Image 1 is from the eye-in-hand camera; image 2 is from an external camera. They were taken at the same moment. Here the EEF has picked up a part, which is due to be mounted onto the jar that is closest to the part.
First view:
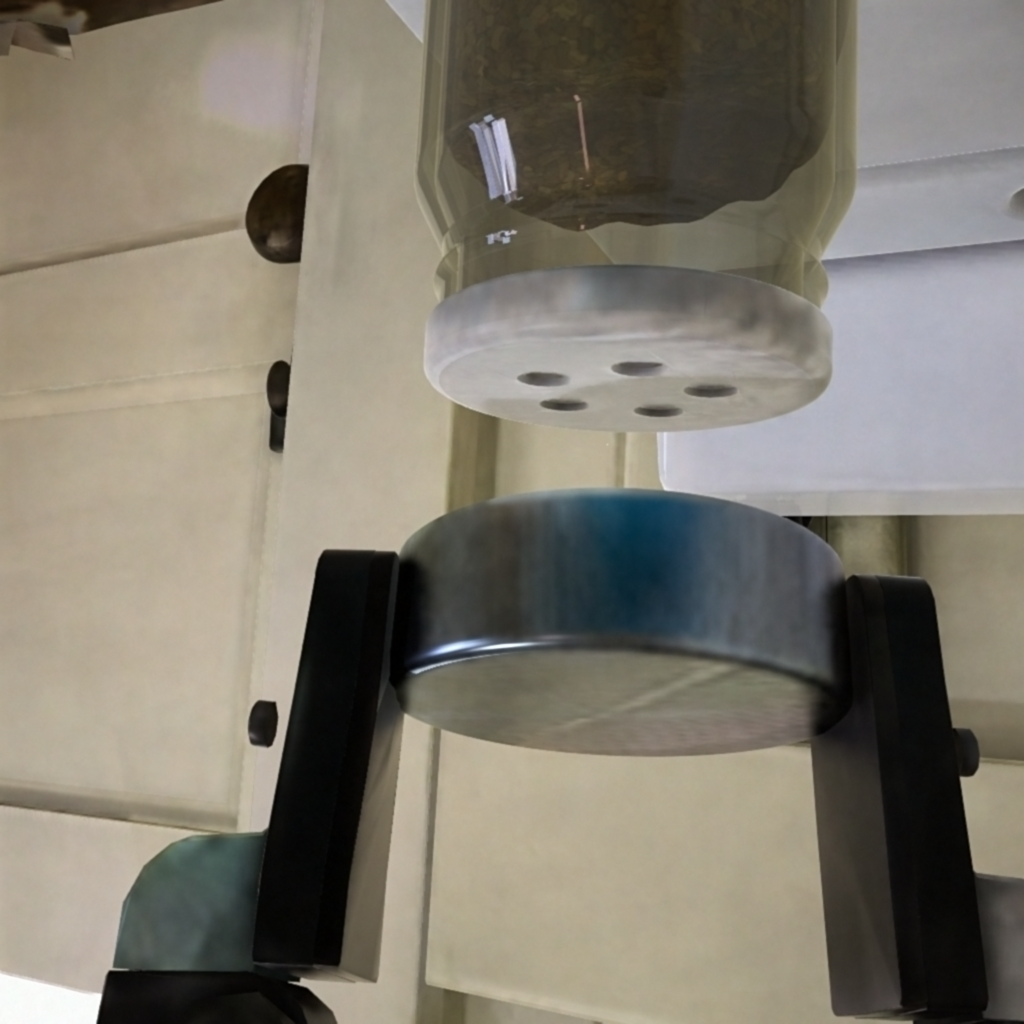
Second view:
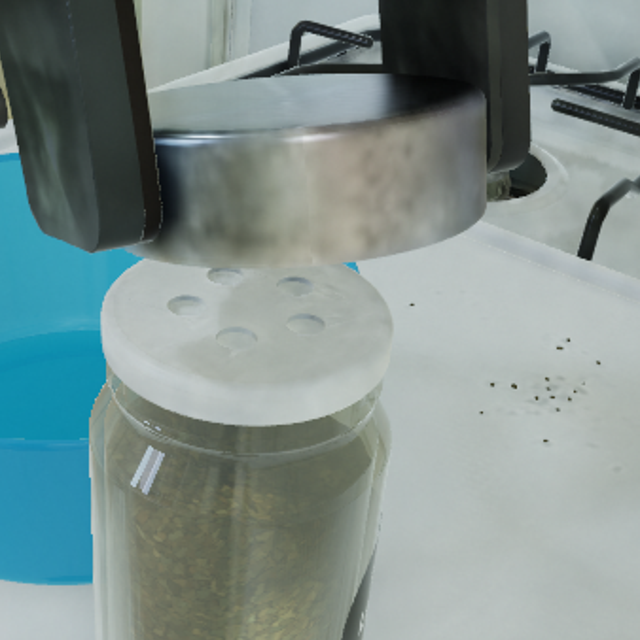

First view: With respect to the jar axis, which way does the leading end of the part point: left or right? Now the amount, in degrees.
0.7° left
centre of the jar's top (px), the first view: (623,391)
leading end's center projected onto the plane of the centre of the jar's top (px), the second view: (287,336)
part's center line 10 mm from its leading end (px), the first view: (613,672)
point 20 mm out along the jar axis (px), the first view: (615,599)
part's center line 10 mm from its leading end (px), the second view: (291,132)
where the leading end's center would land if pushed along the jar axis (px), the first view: (622,413)
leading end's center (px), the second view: (298,216)
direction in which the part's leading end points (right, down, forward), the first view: [0.06, -0.92, 0.40]
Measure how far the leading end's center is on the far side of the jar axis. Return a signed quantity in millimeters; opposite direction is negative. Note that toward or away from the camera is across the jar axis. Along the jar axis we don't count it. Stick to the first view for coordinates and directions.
8.8
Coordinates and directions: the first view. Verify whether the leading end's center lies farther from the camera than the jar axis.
yes
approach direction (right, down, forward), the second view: [-0.10, 0.84, 0.53]
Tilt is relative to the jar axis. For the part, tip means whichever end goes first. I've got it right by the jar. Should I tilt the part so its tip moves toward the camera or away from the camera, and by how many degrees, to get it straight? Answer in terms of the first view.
Tip toward the camera, 15.4°
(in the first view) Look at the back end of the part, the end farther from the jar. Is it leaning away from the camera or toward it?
Toward it
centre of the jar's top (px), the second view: (250,304)
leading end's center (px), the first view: (616,576)
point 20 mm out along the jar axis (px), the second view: (258,166)
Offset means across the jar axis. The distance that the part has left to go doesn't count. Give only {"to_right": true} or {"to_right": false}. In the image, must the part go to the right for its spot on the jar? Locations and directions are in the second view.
{"to_right": false}
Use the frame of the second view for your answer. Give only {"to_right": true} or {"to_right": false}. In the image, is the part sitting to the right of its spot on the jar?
{"to_right": true}
